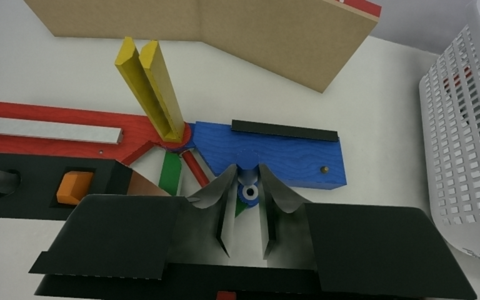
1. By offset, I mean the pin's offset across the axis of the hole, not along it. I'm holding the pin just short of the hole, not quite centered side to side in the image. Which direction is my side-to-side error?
Leftward.
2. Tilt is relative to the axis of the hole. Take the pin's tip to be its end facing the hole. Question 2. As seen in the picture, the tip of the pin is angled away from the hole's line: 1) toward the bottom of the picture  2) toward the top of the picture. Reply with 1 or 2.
1
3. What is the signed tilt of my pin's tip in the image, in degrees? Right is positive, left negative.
8°
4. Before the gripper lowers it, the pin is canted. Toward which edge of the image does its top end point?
Left
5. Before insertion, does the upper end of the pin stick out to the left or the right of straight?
left
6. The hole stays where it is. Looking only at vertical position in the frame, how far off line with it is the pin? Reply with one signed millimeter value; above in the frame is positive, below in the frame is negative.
+2.7 mm
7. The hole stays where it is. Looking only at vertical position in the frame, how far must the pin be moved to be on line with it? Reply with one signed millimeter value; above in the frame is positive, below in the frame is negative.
-2.7 mm
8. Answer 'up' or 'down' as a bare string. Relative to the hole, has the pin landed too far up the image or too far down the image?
up
